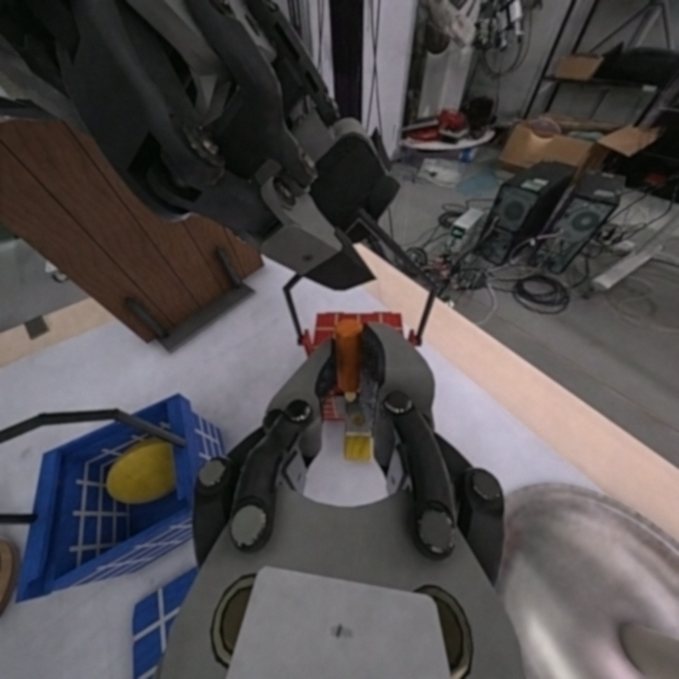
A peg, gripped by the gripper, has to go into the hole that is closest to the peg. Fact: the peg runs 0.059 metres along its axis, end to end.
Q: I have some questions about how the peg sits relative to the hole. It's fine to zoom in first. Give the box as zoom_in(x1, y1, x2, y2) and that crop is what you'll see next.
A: zoom_in(290, 350, 390, 450)
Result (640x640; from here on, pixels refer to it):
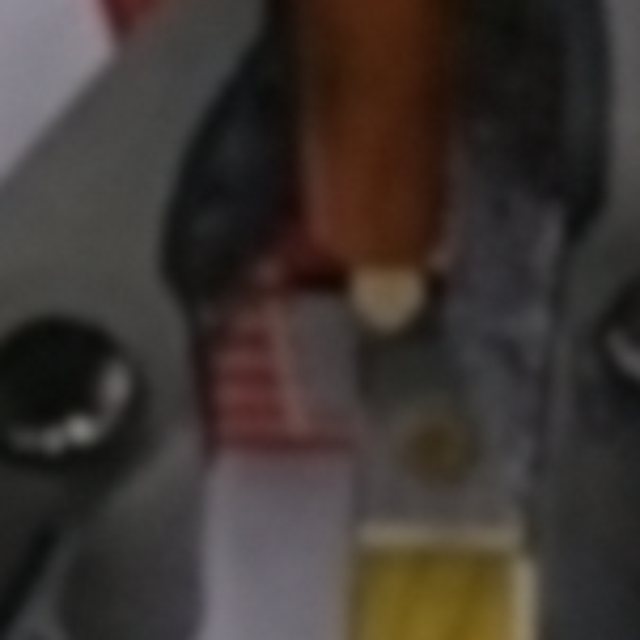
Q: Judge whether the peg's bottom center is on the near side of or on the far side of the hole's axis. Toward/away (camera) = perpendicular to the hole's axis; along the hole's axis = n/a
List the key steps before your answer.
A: Bottom at (387, 313), hole at (436, 441)
Gap along the axis ≈ 19.6 mm
Pushed straight in, it lands at (391, 384)
Its miss has a component of 57.8 px to the far side
Scale that way ≈ 9.21 px/mm
Offset = 57.8 / 9.21 = 6.3 mm
=> far side
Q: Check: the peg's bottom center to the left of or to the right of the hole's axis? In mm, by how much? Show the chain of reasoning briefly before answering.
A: Bottom at (387, 313), hole at (436, 441)
Gap along the axis ≈ 19.6 mm
Pushed straight in, it lands at (391, 384)
Its miss has a component of 43.4 px left
Scale that way ≈ 9.34 px/mm
Offset = 43.4 / 9.34 = 4.6 mm
=> left, 4.6 mm
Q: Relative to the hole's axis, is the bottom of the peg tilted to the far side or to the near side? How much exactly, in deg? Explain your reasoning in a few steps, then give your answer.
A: If it were straight, the peg would be seen about 23° from end-on
It's seen about 34° from end-on
Its rear end leans 34 - 23 = 11° to the far side, so its bottom points to the near side
=> near side, 11°
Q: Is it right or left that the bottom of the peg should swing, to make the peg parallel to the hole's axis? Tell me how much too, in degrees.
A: right, 1°
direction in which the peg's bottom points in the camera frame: [0.05, 0.74, 0.67]
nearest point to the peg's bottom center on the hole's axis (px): (437, 374)
